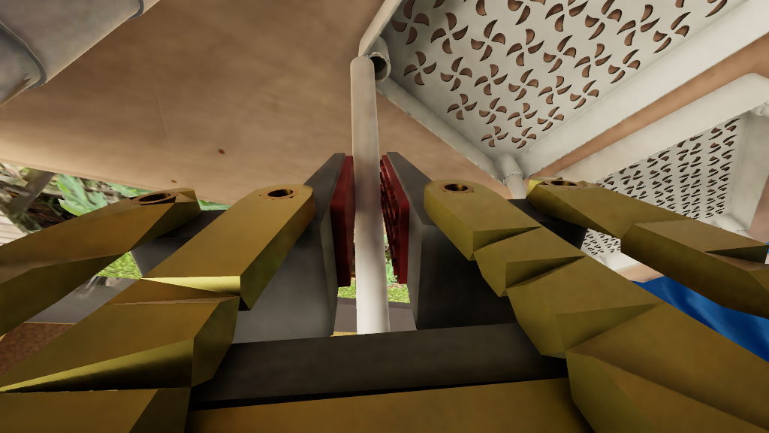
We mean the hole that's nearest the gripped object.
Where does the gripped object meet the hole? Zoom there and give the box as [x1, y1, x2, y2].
[290, 10, 430, 150]
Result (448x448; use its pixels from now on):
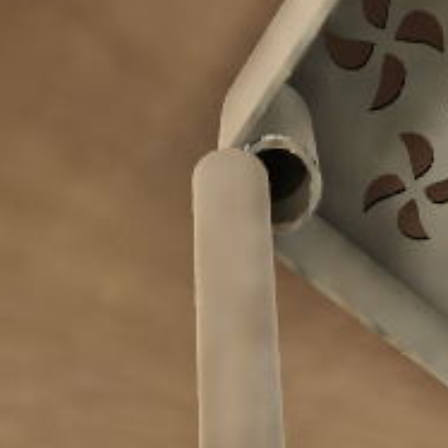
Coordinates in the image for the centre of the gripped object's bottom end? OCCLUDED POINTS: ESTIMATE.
(230, 179)
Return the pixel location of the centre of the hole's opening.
(274, 188)
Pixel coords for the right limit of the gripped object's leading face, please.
(268, 178)
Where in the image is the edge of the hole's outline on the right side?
(310, 186)
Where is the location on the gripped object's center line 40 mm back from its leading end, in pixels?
(240, 393)
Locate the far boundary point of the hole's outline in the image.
(276, 225)
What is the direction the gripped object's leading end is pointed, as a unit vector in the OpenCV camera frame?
[-0.06, -0.96, 0.29]
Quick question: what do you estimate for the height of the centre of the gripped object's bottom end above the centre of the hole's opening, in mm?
7.6 mm
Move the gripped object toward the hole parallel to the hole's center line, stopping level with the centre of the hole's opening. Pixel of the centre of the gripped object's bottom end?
(230, 159)
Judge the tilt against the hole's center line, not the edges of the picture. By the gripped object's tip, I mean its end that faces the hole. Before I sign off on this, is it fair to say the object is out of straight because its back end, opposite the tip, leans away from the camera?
Yes
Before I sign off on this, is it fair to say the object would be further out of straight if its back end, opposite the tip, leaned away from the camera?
Yes
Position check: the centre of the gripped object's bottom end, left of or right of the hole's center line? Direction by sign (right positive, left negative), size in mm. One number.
-7.2
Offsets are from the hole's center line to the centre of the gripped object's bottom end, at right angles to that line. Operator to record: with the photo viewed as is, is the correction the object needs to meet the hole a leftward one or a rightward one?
Rightward
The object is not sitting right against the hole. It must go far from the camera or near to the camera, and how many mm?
Far from the camera, by 4.9 mm.
